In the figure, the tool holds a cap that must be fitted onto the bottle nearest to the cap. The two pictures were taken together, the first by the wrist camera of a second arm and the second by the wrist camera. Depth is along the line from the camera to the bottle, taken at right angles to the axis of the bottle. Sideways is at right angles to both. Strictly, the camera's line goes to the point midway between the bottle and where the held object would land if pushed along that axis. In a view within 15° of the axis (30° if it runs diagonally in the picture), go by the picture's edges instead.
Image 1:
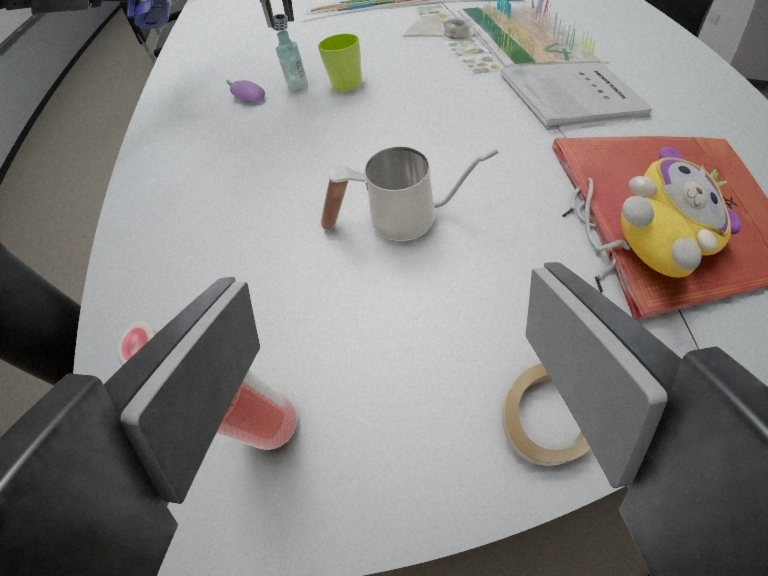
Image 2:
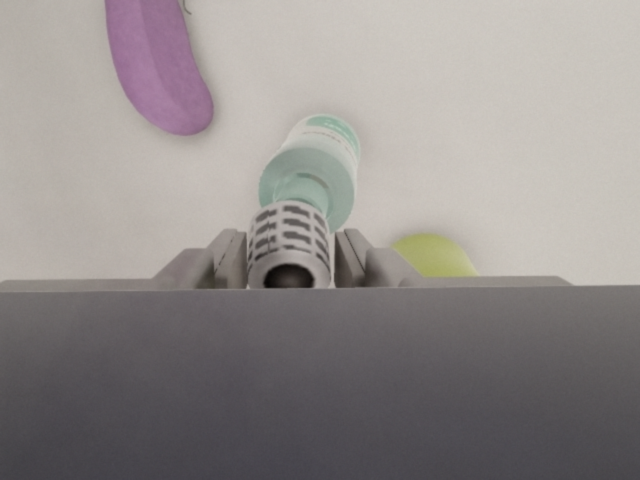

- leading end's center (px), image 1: (280, 27)
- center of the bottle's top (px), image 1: (282, 32)
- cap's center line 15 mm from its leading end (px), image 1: (280, 20)
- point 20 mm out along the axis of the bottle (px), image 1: (279, 23)
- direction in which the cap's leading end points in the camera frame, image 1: [-0.19, 0.35, 0.92]
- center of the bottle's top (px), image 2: (296, 220)
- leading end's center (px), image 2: (288, 233)
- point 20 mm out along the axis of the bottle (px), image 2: (287, 242)
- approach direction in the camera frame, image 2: [0.09, -0.39, 0.92]
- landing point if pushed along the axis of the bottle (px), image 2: (293, 221)
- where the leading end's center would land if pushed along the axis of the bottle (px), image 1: (281, 32)
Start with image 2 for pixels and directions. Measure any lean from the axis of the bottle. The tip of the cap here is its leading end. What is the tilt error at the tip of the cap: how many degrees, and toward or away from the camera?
13.2° toward the camera
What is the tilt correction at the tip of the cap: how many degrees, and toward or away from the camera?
13.2° away from the camera
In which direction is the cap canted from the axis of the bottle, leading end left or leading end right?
left
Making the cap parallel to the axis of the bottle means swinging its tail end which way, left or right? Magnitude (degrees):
13.8° left
